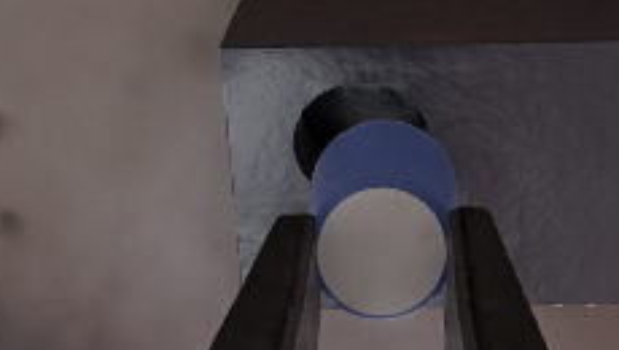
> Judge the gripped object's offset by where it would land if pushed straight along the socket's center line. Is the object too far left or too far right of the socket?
right

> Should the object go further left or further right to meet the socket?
left

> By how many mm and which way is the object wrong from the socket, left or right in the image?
3.7 mm right

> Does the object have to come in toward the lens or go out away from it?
out

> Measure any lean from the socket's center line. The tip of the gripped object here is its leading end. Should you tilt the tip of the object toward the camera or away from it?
toward

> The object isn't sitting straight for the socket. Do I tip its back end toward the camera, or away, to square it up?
Away
